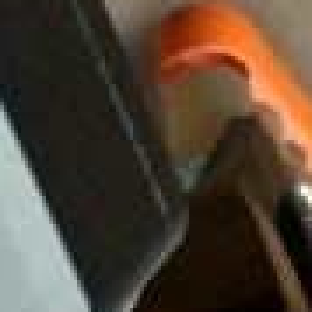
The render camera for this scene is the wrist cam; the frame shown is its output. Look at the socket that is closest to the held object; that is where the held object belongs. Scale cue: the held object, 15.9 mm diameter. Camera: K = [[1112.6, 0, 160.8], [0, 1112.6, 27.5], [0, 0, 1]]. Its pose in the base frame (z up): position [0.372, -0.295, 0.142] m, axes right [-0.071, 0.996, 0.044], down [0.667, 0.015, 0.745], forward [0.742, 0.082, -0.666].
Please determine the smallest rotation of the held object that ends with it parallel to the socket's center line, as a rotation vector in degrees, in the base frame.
[0, 2, 0]
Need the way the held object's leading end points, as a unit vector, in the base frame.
[0.04, 0.00, -1.00]
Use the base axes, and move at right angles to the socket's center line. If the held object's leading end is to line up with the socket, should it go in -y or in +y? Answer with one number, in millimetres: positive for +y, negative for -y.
0.0
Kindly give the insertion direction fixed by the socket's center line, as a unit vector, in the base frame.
[0.00, 0.00, -1.00]
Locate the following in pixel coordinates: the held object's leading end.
(207,90)
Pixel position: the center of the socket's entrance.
(206,78)
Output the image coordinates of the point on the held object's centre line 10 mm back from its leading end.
(211,133)
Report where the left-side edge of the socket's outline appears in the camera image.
(162,82)
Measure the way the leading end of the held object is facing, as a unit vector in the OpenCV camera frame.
[-0.05, -0.72, 0.70]
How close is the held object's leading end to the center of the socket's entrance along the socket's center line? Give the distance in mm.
2.8 mm
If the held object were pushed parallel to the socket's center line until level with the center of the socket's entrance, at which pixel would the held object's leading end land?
(206,78)
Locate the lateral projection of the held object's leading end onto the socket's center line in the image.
(207,90)
